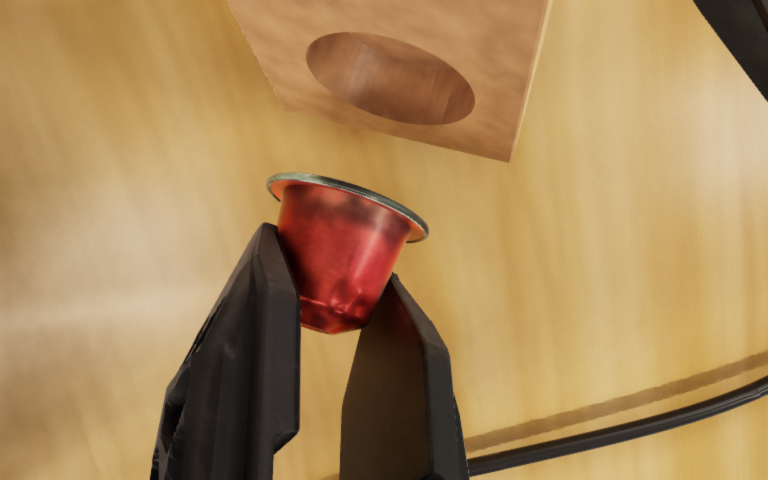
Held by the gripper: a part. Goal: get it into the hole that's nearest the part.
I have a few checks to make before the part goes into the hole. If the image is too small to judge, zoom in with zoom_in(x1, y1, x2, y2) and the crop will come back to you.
zoom_in(70, 0, 530, 460)
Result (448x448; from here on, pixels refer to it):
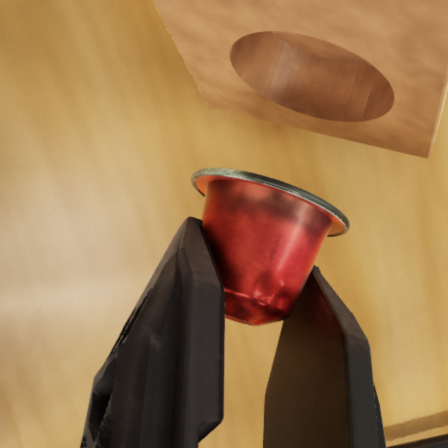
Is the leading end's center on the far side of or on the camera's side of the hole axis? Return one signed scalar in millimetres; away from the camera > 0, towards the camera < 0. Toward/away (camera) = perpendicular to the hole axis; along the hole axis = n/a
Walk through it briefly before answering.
Leading end at (271, 201), hole at (311, 81)
Gap along the axis ≈ 28.7 mm
Pushed straight in, it lands at (307, 88)
Its miss has a component of 7.8 px away from the camera
Scale that way ≈ 1.89 px/mm
Offset = 7.8 / 1.89 = 4.1 mm
Answer: 4.1
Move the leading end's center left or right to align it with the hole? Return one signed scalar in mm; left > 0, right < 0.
-0.4
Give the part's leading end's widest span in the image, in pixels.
167 px
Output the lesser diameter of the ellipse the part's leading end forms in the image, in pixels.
42 px
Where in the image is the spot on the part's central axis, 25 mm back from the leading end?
(236, 307)
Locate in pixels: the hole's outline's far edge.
(301, 113)
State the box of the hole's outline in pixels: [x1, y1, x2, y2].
[229, 31, 394, 121]
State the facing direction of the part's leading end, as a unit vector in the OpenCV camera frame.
[0.29, -0.93, 0.22]
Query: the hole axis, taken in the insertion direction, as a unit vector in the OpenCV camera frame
[0.28, -0.93, 0.23]
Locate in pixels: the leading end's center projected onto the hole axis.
(274, 197)
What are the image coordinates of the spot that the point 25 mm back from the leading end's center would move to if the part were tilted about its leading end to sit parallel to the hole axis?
(237, 307)
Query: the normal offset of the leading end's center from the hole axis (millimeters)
4.1 mm
